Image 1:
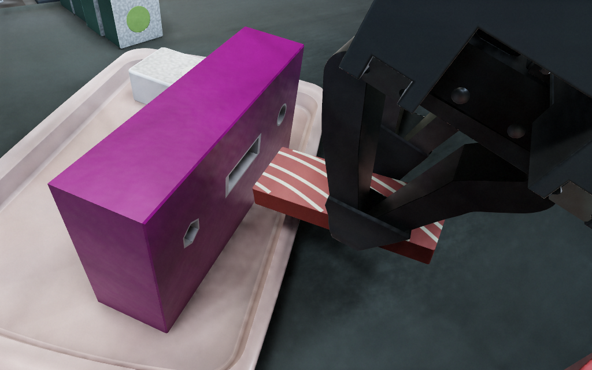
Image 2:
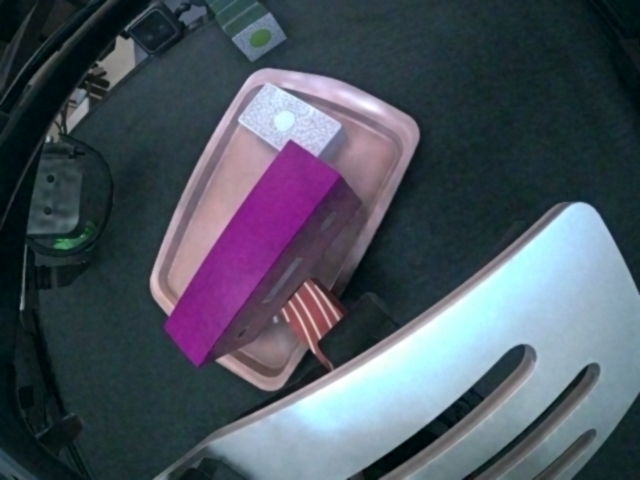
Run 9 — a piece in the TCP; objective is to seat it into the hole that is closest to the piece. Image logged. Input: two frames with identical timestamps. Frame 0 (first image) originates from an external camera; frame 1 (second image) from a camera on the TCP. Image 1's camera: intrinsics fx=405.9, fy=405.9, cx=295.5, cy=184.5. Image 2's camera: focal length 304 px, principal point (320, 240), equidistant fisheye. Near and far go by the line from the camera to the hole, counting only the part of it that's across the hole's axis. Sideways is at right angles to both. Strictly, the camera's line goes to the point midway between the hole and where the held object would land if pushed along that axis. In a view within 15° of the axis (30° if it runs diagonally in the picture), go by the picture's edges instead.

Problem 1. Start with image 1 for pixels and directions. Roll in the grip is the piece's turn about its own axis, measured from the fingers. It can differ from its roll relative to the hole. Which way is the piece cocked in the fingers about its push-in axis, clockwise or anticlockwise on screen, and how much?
anticlockwise, 6.0°
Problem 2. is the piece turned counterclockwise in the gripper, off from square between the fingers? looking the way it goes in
yes
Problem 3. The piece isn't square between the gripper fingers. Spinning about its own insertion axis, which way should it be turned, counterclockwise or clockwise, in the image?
clockwise
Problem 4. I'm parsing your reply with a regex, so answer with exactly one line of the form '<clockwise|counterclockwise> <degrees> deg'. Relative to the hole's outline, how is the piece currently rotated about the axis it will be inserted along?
counterclockwise 5.4 deg
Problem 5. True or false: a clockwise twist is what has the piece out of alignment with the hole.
False
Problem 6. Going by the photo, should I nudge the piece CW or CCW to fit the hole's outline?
Nudge it 5.4° CW.
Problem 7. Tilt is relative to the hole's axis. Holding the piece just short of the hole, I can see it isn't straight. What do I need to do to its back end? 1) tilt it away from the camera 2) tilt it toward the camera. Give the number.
1
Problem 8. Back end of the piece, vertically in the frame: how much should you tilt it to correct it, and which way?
2.4°, down
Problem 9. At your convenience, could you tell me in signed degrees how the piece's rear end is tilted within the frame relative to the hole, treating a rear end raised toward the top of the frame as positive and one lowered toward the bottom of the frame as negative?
+2.4°
